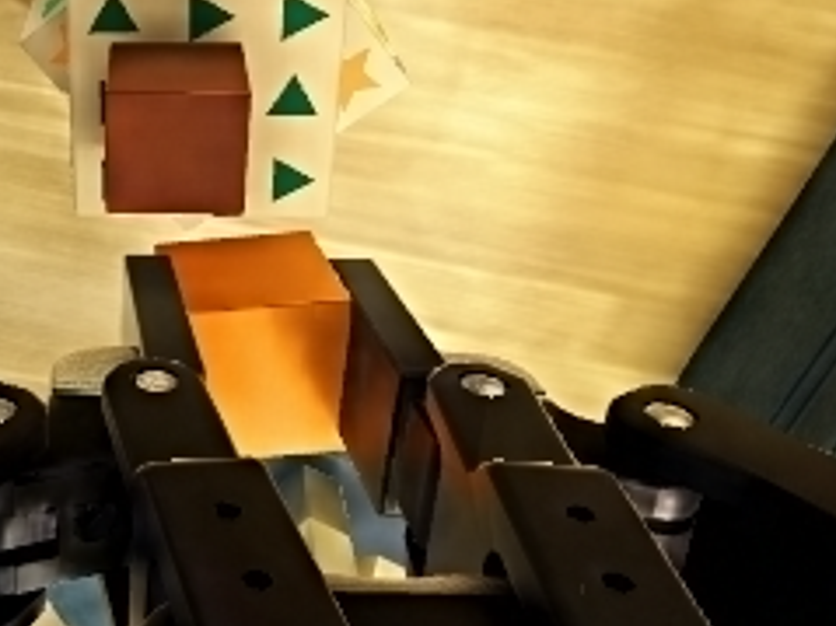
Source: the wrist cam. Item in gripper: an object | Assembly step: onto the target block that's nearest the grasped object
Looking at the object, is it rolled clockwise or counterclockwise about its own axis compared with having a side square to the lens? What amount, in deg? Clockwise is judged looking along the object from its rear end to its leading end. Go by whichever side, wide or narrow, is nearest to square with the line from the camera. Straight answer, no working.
16.1° clockwise
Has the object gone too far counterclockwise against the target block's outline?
Yes
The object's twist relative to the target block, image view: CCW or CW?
CCW
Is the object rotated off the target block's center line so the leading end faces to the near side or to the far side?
far side
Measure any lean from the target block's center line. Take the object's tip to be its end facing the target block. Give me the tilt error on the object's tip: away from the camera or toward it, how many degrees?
Away from the camera, 6.5°
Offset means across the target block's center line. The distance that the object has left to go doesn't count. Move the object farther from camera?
No
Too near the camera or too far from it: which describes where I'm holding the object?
Too far from it.
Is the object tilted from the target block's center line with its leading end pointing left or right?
left
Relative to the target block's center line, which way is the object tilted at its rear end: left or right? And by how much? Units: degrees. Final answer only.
6.4° right
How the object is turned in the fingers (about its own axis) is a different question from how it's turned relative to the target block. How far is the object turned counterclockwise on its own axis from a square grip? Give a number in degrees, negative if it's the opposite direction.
6.3
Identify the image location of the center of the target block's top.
[176, 155]
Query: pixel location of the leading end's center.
[234, 305]
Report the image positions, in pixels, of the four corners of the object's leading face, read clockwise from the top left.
[154, 242], [311, 228], [311, 366], [162, 378]
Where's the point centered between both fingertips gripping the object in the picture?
[244, 312]
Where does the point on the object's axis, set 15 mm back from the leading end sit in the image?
[250, 349]
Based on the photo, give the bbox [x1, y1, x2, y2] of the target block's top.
[103, 90, 252, 217]
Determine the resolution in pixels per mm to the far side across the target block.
5.0
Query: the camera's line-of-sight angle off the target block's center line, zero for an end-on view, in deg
25.8
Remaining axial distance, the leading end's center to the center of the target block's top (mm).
24.9 mm
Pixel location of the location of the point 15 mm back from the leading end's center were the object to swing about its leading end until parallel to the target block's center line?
[240, 359]
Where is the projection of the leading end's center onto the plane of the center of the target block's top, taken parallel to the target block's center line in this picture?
[227, 231]
